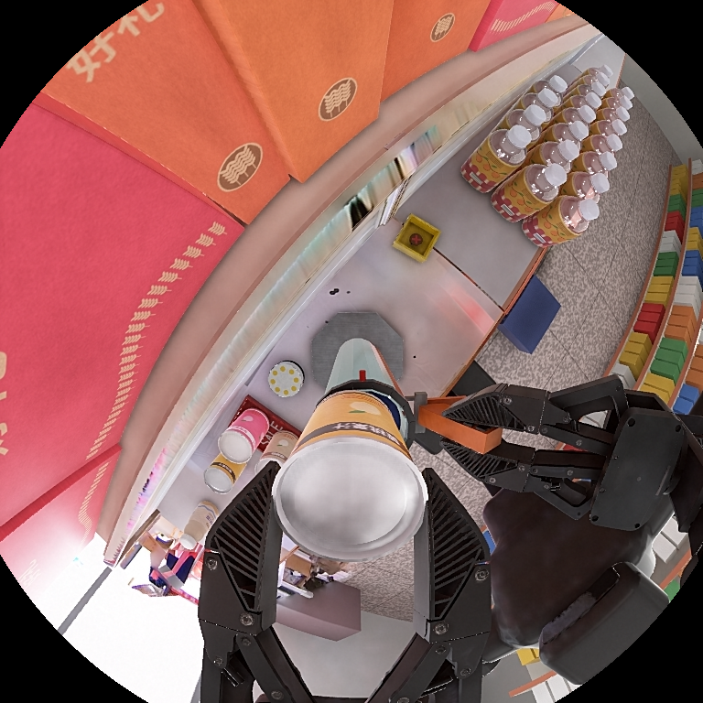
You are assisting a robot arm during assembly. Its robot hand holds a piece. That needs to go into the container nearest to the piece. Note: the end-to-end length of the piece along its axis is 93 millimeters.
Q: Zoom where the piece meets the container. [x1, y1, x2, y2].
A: [200, 290, 460, 550]
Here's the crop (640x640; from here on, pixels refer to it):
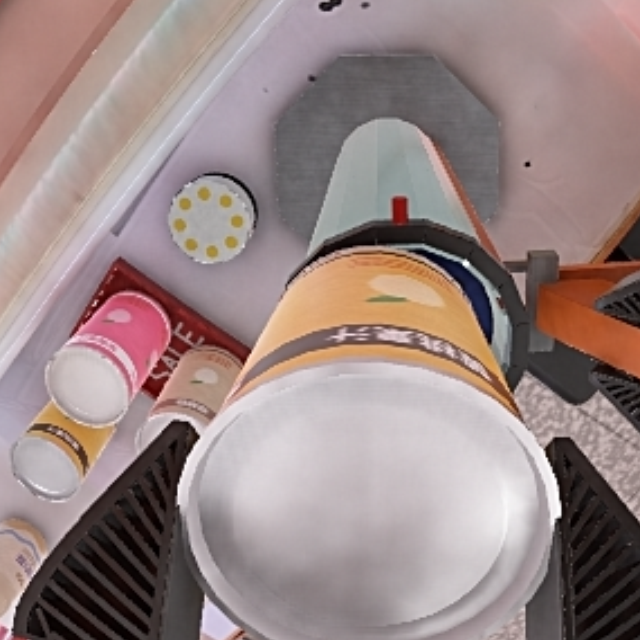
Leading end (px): (373, 350)
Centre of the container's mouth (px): (401, 349)
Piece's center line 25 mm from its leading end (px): (372, 383)
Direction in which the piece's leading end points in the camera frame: [0.01, -0.05, 1.00]
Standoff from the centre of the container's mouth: 8.8 mm
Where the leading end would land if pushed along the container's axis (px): (374, 337)
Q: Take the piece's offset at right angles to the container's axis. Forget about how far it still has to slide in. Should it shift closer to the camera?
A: No
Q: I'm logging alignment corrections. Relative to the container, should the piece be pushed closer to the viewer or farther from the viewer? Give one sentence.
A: It should be pushed farther from the viewer.
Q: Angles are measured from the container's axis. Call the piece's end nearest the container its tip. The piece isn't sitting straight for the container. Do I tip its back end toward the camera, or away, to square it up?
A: Away
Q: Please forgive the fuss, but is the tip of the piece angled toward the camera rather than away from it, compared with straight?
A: No
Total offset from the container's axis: 9.1 mm
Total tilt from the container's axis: 7°
